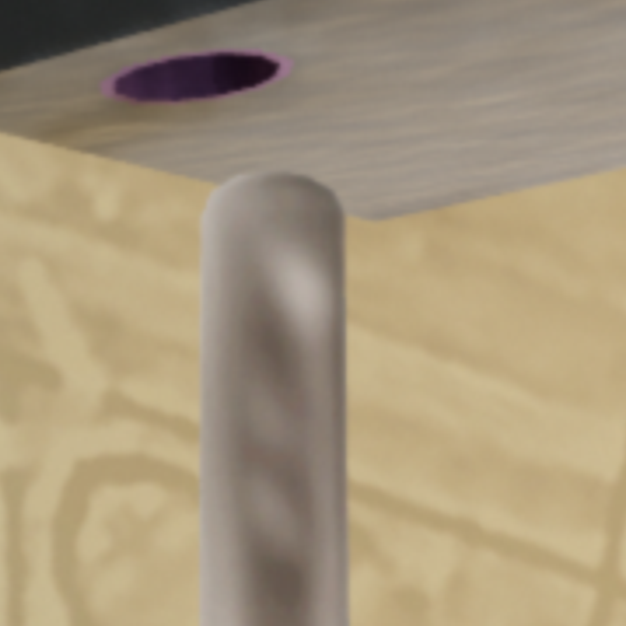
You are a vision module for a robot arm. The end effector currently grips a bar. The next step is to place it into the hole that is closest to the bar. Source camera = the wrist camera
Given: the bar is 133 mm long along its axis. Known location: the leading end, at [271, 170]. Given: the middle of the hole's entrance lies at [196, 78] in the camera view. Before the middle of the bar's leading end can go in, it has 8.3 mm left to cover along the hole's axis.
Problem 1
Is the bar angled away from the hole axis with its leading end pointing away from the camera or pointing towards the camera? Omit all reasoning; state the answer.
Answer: Towards

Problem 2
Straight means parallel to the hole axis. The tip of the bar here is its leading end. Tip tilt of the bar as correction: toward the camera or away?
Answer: As correction, the tip should be tilted 7° away from the camera.

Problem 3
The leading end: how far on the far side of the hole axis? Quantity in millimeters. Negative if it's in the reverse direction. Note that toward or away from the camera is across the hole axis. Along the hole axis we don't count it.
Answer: 2.1

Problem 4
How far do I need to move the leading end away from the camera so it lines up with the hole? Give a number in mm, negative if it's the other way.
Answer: -2.1
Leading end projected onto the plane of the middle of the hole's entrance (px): [258, 76]
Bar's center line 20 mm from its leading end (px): [274, 414]
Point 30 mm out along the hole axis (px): [242, 442]

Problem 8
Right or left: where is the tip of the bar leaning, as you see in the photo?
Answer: right

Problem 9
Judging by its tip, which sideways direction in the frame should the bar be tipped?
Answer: Left
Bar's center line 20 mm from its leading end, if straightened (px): [304, 412]

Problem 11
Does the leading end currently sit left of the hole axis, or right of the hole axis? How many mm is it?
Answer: 5.2 mm right

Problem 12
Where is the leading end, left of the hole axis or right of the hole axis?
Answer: Right
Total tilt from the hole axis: 10°
